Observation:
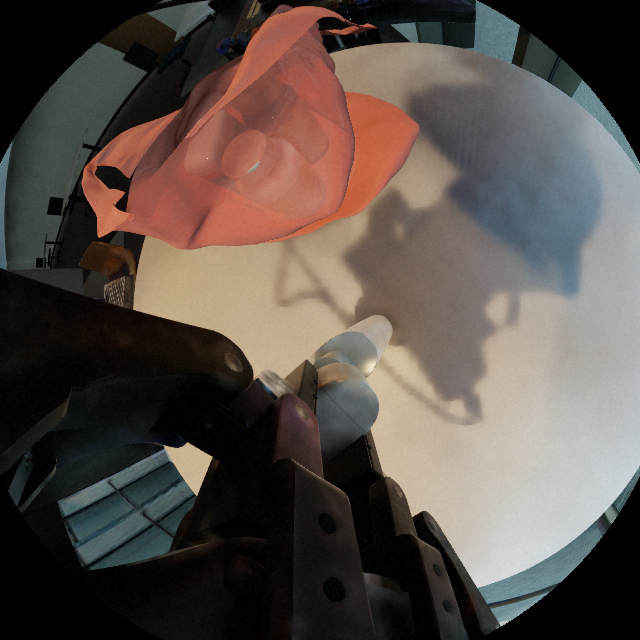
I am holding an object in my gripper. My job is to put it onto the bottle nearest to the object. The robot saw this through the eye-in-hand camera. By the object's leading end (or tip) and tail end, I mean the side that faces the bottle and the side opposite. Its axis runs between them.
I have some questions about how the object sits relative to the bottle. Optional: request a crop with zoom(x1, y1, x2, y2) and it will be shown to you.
zoom(240, 340, 380, 480)
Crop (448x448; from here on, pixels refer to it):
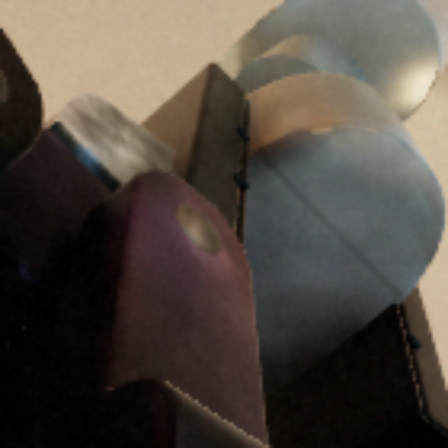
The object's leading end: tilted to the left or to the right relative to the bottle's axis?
left
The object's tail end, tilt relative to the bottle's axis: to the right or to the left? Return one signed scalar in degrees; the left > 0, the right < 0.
-23
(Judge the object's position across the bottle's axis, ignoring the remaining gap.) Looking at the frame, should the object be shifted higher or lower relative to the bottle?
Higher
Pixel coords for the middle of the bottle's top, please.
x=283, y=114
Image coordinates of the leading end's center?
x=256, y=211
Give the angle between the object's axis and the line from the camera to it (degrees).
25
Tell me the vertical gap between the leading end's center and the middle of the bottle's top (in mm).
13.8
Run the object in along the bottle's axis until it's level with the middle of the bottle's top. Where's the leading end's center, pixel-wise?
x=289, y=172
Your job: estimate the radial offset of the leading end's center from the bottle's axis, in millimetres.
9.2
